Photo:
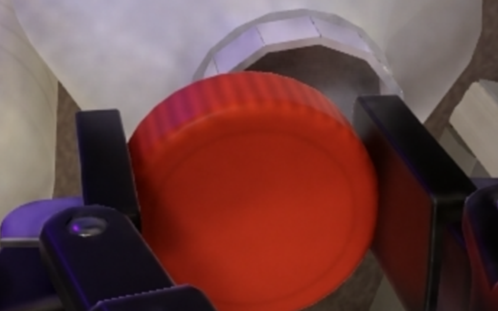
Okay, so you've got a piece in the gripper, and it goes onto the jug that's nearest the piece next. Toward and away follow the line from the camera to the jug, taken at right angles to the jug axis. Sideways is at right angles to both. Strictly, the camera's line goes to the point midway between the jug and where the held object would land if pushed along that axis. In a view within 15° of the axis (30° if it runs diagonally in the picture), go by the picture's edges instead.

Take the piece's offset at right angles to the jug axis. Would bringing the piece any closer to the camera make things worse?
No
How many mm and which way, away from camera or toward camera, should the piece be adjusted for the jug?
1.7 mm toward the camera.
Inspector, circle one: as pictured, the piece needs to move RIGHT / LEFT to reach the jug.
Right
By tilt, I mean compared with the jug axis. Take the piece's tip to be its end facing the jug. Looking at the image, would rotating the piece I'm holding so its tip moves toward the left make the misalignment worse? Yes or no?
Yes
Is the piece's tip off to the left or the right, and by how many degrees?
The left, 2°
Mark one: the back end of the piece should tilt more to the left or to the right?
left
